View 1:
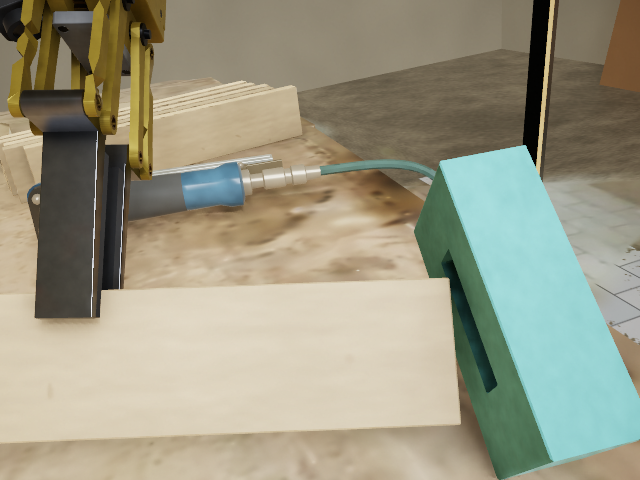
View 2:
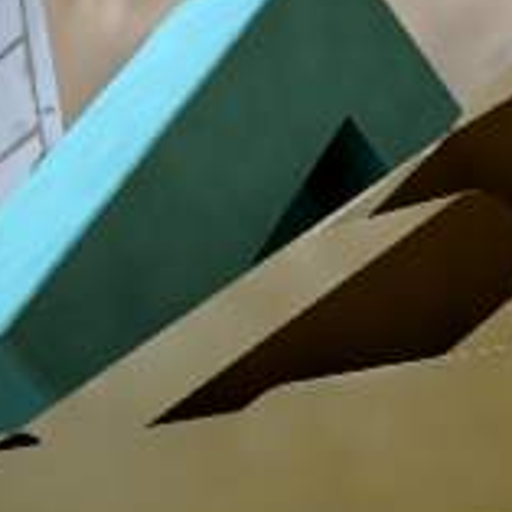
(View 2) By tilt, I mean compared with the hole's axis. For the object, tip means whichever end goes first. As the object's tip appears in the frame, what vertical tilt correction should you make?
Tip tilted down

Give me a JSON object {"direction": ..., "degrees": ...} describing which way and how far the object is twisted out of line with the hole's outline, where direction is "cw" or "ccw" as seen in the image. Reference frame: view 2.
{"direction": "cw", "degrees": 13}

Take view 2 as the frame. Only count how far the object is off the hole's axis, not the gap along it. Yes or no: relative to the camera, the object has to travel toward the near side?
Yes

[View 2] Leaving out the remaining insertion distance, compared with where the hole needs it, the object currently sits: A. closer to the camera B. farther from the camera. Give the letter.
B

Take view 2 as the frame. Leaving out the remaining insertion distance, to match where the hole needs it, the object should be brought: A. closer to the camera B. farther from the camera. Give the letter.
A

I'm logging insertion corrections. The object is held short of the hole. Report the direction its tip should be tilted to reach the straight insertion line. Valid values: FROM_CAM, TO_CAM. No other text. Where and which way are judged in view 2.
TO_CAM

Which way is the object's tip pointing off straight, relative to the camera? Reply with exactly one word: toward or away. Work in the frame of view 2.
away
